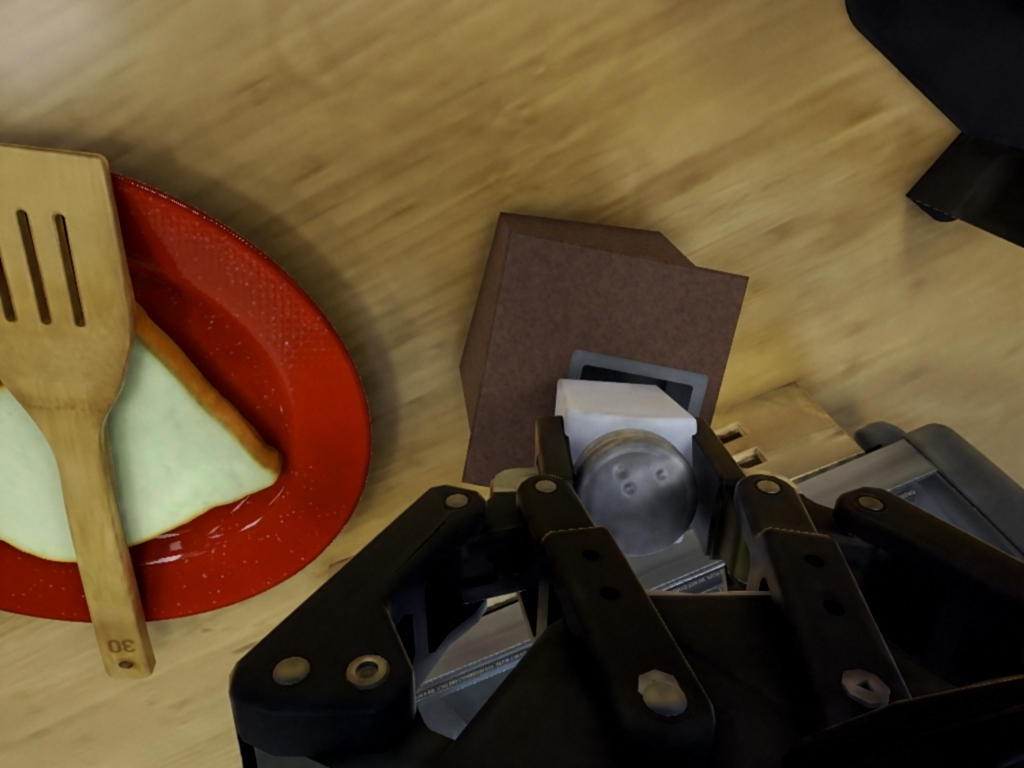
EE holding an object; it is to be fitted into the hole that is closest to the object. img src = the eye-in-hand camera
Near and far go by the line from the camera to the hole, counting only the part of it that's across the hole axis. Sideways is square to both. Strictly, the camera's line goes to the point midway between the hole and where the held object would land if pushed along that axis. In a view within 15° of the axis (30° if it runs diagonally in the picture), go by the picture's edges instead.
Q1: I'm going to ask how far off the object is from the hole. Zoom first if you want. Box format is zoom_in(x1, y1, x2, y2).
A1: zoom_in(420, 250, 780, 610)
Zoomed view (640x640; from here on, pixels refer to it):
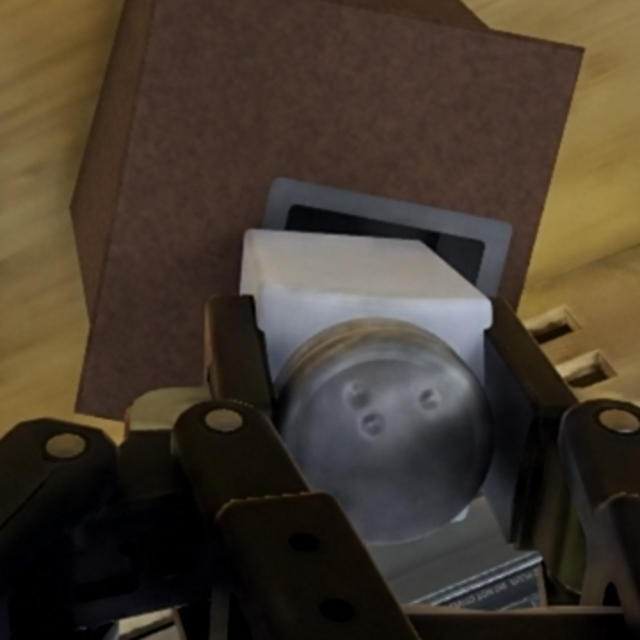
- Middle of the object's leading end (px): (325, 322)
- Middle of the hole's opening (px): (365, 319)
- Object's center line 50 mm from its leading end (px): (364, 404)
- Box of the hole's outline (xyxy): [248, 202, 486, 432]
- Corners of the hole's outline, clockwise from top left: (290, 202), (486, 241), (438, 432), (248, 395)
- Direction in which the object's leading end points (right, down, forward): [0.03, -0.17, 0.98]
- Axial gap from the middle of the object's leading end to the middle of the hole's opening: 2.0 mm
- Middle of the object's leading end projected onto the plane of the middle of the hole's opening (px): (324, 319)
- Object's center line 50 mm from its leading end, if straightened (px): (368, 404)
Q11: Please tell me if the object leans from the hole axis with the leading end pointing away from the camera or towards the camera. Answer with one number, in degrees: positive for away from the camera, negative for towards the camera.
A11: 0
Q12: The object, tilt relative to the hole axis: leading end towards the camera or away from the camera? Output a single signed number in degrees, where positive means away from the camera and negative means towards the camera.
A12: 0
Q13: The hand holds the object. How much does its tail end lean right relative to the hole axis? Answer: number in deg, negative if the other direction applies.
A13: 0
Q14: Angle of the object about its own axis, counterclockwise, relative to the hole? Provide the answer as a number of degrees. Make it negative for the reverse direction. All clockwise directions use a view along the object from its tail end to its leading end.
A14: 7
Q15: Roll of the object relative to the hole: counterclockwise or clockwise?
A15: Counterclockwise
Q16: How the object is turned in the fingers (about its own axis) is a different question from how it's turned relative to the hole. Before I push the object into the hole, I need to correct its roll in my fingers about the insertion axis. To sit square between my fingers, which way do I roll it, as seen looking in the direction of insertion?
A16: Counterclockwise
